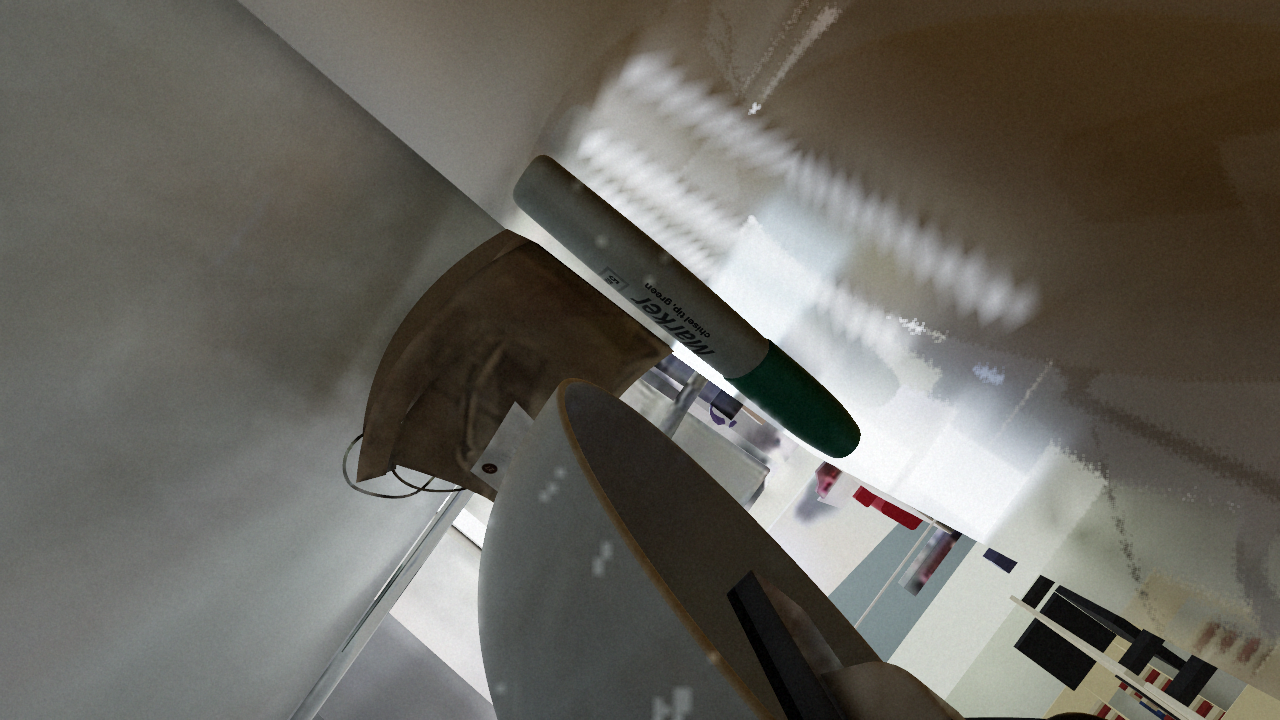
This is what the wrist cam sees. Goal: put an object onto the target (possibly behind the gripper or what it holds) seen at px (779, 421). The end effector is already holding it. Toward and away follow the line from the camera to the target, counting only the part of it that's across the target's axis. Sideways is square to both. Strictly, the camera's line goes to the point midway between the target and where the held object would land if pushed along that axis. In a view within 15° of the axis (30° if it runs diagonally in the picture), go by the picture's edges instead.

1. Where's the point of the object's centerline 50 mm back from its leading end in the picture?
(652, 657)
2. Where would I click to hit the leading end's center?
(755, 554)
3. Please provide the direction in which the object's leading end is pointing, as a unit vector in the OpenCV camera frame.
[0.69, -0.72, -0.04]
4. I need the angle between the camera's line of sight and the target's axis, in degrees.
87 degrees
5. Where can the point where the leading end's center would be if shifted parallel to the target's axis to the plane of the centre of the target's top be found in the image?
(828, 455)
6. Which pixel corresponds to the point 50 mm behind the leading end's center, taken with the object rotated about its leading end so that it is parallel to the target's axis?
(667, 673)
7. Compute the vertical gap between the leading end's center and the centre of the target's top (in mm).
41.5 mm
